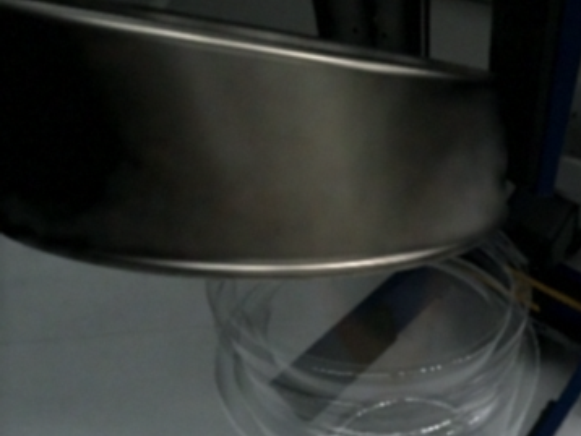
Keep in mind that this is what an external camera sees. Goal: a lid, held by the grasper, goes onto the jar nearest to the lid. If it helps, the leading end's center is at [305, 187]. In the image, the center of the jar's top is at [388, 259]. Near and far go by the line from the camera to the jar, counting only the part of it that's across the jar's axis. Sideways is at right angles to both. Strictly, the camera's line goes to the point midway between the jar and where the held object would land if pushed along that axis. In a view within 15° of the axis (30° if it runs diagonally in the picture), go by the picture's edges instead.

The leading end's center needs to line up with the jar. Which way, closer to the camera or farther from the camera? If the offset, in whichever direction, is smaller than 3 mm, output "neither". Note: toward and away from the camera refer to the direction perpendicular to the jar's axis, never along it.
closer

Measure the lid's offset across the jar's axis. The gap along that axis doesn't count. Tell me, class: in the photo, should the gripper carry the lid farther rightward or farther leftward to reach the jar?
It should carry it farther rightward.

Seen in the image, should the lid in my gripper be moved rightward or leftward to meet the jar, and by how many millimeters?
Rightward, 12.4 mm

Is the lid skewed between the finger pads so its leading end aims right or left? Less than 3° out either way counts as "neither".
neither

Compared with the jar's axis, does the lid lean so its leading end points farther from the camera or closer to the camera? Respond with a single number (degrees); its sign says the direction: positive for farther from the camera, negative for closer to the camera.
-11

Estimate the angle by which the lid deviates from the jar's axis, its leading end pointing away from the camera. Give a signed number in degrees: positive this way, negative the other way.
-11

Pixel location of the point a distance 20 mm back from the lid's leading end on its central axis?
[272, 37]

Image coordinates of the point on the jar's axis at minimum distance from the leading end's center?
[384, 211]

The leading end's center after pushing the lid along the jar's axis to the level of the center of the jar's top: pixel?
[318, 238]
